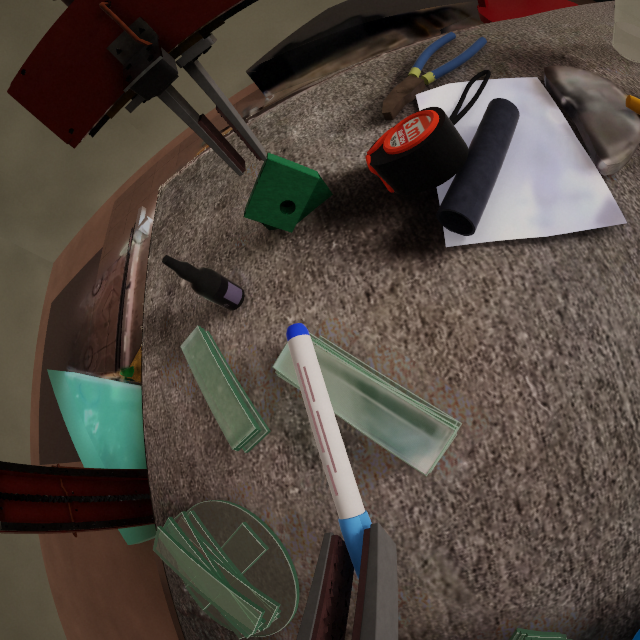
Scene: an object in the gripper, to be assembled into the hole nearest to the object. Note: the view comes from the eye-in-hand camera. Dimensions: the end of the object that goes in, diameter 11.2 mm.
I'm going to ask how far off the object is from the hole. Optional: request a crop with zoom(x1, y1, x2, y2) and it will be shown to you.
zoom(180, 140, 500, 460)
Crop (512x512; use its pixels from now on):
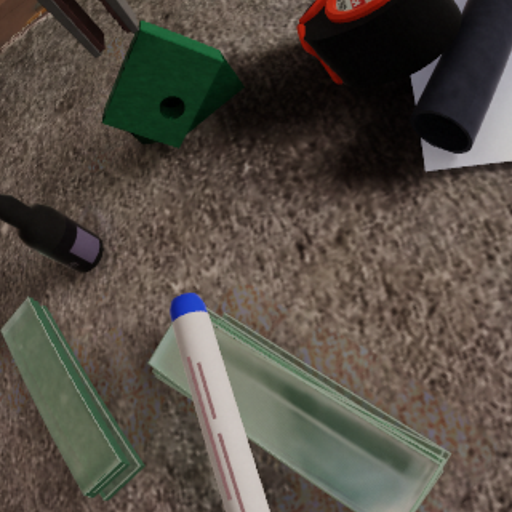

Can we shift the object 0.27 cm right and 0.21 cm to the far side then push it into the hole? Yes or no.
No. Tilt the object's rear end 9 degrees left and 19 degrees to the near side, pivoting on its leading end. Then make that move, and slide it straight in.
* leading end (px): (183, 294)
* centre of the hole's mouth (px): (172, 107)
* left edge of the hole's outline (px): (159, 109)
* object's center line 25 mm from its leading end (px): (205, 370)
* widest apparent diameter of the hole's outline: 26 px
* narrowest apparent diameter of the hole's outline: 23 px
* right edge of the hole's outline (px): (185, 106)
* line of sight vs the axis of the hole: 24 degrees
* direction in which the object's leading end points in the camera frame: [-0.28, -0.86, 0.42]
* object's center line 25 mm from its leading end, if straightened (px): (189, 359)
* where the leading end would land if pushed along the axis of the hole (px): (166, 104)
